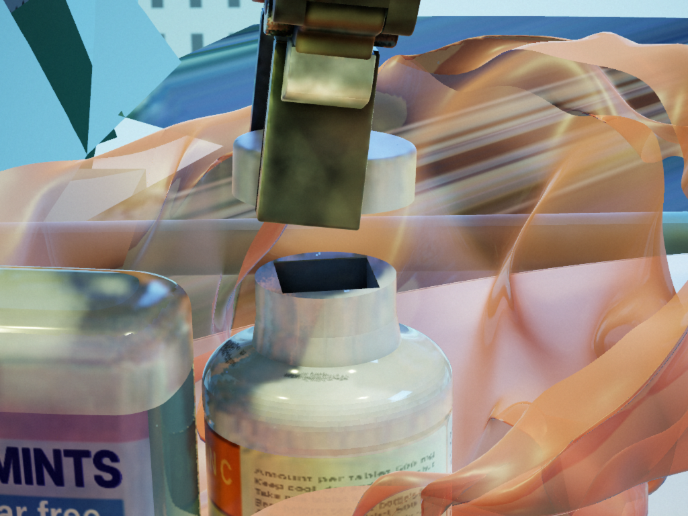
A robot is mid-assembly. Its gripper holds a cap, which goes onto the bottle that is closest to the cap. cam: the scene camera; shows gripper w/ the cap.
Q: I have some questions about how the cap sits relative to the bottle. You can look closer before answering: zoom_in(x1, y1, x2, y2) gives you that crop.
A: zoom_in(240, 70, 540, 370)
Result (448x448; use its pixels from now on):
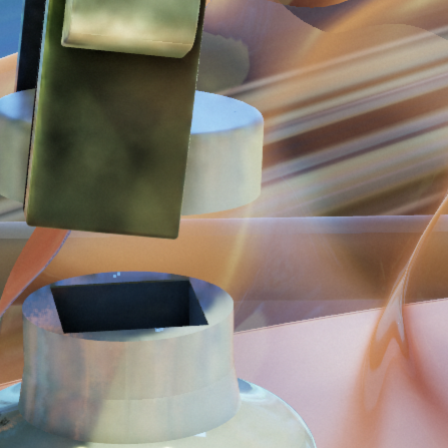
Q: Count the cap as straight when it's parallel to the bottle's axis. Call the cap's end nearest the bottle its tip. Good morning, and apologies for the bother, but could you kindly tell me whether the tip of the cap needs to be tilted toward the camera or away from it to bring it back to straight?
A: Away
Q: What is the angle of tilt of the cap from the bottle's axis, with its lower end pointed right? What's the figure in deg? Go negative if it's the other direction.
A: -3
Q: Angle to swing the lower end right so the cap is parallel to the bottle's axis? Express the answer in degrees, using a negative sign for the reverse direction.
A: 3
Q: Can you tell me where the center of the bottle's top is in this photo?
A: (127, 305)
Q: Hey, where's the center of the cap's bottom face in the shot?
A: (124, 185)
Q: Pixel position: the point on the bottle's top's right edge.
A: (234, 303)
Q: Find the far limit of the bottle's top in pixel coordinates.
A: (127, 270)
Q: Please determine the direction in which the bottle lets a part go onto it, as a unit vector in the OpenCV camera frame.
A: [0.01, 0.95, 0.32]
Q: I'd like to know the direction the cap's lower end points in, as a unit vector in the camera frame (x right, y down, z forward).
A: [-0.04, 0.97, 0.25]
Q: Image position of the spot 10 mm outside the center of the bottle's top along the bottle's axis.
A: (126, 240)
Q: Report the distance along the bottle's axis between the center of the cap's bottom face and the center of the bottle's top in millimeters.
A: 18.4 mm
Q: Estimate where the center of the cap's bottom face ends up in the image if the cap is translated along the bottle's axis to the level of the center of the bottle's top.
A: (126, 305)
